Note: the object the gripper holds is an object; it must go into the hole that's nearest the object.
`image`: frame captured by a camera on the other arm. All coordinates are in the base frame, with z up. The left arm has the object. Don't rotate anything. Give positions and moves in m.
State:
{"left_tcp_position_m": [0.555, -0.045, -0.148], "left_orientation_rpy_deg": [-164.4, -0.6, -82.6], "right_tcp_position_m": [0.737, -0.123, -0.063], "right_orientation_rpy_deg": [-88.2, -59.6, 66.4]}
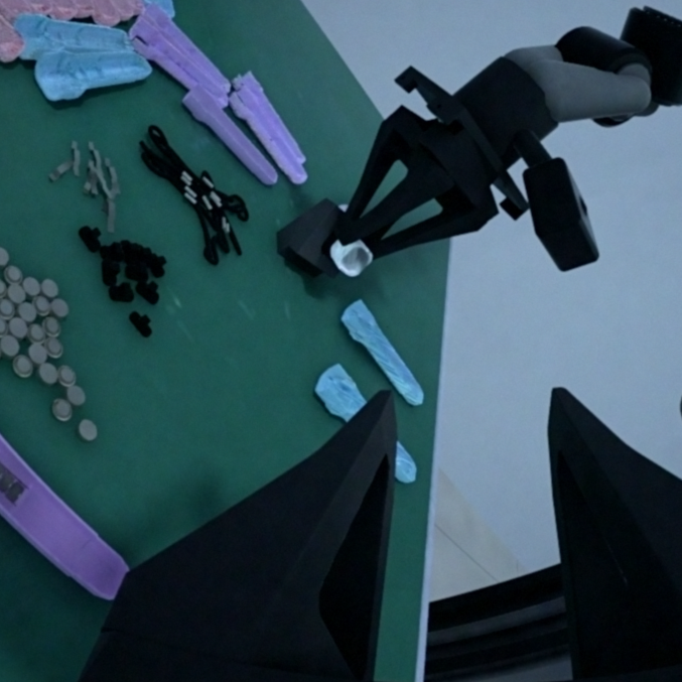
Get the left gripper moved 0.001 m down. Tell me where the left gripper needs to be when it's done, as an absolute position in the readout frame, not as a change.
[0.555, -0.045, -0.149]
